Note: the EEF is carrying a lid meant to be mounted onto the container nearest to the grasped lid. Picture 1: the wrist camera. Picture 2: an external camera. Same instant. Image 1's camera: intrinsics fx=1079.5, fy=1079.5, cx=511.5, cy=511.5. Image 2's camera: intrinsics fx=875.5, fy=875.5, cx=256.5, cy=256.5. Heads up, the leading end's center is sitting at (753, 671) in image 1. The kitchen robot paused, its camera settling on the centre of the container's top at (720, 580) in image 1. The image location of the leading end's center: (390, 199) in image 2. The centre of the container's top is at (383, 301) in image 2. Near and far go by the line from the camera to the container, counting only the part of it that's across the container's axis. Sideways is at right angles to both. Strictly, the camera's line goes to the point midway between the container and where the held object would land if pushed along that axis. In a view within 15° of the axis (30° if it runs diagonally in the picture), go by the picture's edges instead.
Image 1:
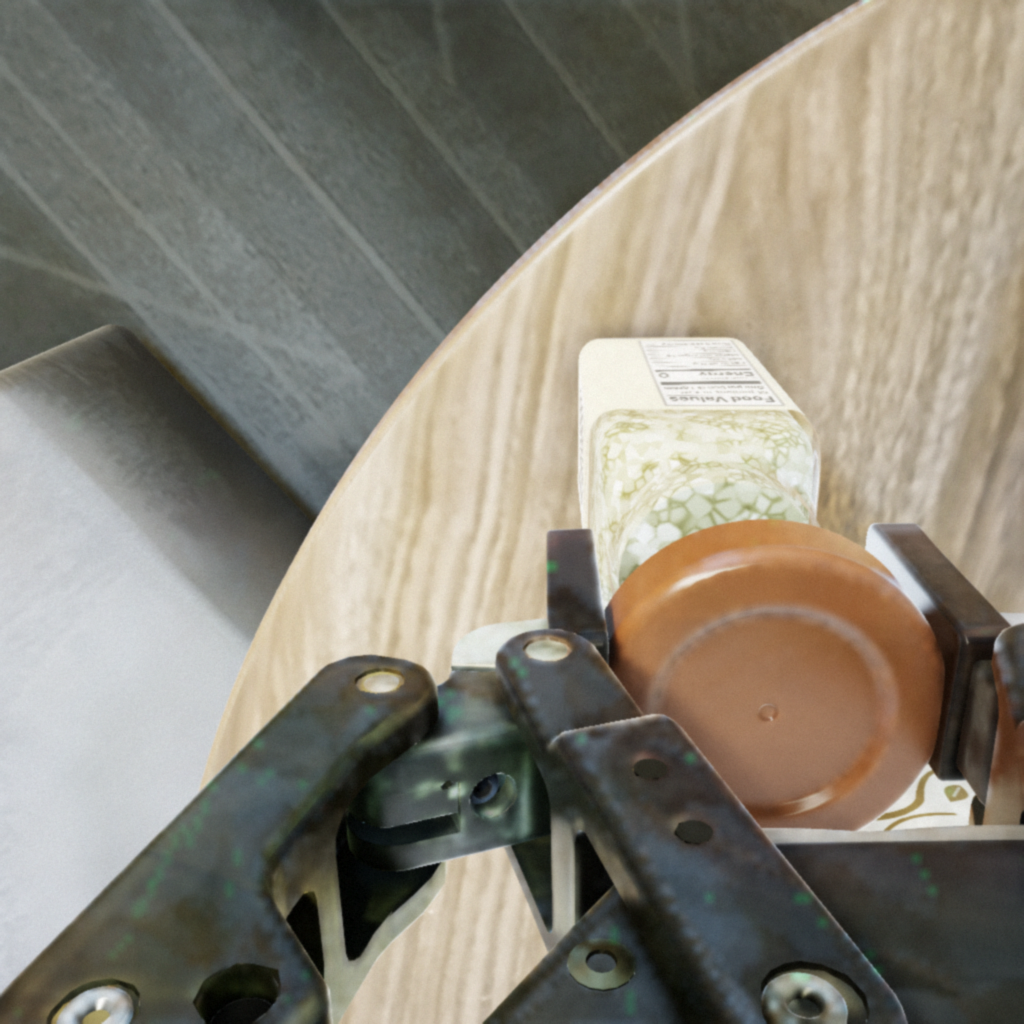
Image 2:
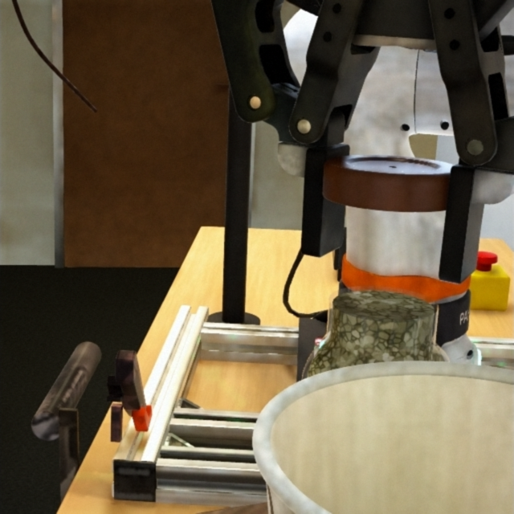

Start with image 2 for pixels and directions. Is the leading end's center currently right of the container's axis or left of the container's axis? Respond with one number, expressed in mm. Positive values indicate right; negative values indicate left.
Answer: -0.4

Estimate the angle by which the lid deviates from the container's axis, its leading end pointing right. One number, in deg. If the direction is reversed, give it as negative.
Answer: 0

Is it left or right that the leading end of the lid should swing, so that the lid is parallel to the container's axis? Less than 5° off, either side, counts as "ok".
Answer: ok

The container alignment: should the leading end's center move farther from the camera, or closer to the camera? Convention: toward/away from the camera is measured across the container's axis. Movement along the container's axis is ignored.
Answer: closer

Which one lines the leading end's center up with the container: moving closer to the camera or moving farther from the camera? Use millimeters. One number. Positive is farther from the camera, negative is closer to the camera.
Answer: -2.2
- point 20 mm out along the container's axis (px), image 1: (741, 635)
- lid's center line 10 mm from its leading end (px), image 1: (767, 709)
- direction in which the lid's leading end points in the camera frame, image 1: [0.03, -0.34, 0.94]
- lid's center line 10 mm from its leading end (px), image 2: (392, 169)
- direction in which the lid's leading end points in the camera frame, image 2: [-0.04, 0.97, 0.24]
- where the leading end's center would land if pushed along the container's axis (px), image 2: (382, 299)
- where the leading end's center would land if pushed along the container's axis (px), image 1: (714, 570)

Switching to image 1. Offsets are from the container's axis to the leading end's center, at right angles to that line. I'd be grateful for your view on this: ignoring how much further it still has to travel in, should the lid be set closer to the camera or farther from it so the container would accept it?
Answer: farther
